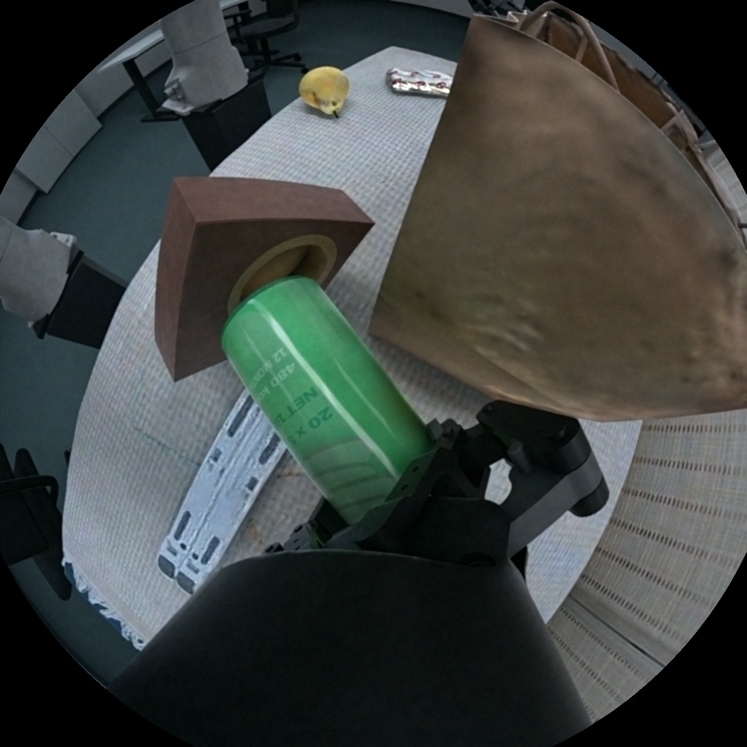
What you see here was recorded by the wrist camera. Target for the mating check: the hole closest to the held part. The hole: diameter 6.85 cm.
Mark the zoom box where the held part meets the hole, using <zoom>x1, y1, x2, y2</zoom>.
<zoom>40, 230, 370, 560</zoom>
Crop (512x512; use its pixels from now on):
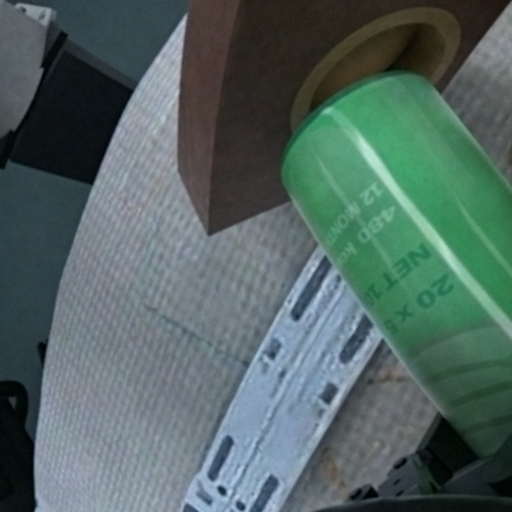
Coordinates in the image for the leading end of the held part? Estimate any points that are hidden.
(355, 131)
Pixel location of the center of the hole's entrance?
(379, 83)
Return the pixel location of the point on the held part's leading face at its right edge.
(425, 81)
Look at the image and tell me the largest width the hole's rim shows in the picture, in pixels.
161 px
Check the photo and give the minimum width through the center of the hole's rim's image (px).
76 px
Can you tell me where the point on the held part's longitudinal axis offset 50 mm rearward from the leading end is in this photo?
(428, 236)
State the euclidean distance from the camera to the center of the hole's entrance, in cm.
19.5 cm
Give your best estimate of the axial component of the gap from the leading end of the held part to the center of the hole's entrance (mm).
18.9 mm
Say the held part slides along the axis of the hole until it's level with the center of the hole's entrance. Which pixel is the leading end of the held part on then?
(332, 96)
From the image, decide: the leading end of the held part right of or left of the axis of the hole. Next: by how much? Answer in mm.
Left, 19.1 mm
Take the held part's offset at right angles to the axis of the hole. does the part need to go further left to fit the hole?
no
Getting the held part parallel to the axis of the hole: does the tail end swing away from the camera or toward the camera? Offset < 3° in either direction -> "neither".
neither
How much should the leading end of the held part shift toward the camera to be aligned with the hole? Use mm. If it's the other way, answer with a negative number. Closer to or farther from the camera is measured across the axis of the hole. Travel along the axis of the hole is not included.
-14.2
